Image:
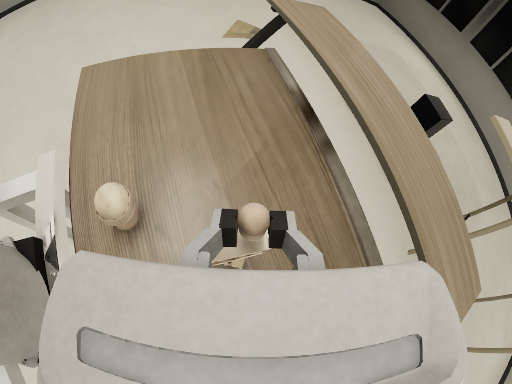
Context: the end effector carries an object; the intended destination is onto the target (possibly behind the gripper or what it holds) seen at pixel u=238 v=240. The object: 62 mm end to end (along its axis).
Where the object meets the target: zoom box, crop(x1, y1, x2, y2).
crop(170, 130, 330, 290)
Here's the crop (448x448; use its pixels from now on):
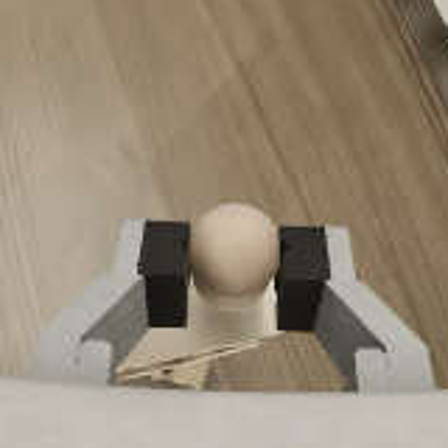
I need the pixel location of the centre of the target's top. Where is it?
(192, 308)
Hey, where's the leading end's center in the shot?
(230, 271)
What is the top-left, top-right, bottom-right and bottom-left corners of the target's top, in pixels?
(90, 282), (268, 248), (290, 330), (109, 371)
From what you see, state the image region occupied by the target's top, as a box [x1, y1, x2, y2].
[90, 248, 290, 371]
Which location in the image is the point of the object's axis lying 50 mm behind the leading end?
(247, 256)
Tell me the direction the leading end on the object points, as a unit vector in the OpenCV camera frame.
[-0.09, 0.22, 0.97]
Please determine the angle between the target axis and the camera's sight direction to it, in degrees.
13 deg
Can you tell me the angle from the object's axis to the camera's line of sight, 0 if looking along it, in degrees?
6 deg
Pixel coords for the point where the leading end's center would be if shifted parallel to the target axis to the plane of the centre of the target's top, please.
(216, 284)
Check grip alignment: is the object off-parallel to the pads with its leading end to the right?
No
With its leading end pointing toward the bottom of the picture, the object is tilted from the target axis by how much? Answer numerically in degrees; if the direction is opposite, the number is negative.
-9
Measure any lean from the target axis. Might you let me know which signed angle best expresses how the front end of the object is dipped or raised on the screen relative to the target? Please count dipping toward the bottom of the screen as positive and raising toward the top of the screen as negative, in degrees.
-9°
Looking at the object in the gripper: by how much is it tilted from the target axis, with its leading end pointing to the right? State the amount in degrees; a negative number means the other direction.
9
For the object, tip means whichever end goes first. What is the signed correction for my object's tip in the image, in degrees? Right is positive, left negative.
-9°
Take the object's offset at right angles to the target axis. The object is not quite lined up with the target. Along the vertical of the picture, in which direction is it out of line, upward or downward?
Upward
